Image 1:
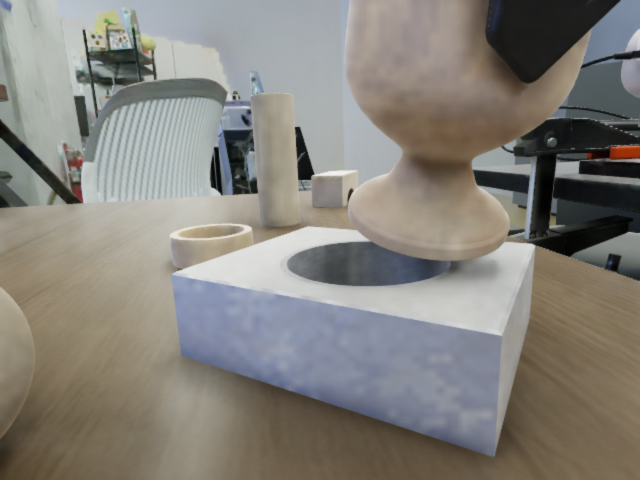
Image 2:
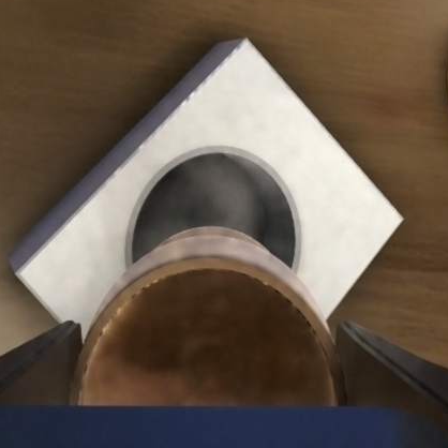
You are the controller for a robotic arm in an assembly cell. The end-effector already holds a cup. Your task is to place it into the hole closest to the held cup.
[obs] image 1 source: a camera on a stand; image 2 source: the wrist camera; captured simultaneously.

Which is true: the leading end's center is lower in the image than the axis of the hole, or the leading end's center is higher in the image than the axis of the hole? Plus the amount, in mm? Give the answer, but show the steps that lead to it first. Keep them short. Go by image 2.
Leading end at (209, 319), hole at (216, 243)
Gap along the axis ≈ 11.3 mm
Pushed straight in, it lands at (195, 307)
Its miss has a component of 62.8 px toward the bottom of the picture
Scale that way ≈ 4.29 px/mm
Offset = 62.8 / 4.29 = 14.6 mm
=> lower, 14.6 mm

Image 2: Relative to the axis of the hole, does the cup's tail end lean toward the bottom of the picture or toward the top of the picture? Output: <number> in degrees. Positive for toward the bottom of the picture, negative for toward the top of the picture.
-1

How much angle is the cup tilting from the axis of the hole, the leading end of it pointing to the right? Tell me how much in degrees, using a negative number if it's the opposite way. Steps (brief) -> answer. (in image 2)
Leading end at (209, 319)
50 mm back along its center line: (208, 393)
If it were straight, that would be at (300, 394)
The difference has a component of 87.0 px to the left
At about 5.32 px/mm, that's 87.0 / 5.32 = 16.4 mm
Its tail end leans asin(16.4 / 50) = 19° that way, so its leading end points to the right
=> 19
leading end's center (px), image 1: (424, 218)
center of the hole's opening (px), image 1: (366, 259)
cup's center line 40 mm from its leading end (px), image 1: (454, 56)
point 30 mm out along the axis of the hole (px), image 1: (364, 149)
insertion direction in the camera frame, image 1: [0.04, 0.97, 0.22]
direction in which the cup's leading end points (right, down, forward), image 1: [-0.03, 0.85, 0.52]
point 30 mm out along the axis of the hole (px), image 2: (261, 267)
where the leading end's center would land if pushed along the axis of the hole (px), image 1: (424, 259)

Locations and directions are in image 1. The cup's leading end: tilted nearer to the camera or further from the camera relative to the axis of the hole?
further

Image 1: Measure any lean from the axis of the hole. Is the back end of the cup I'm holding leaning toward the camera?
Yes.
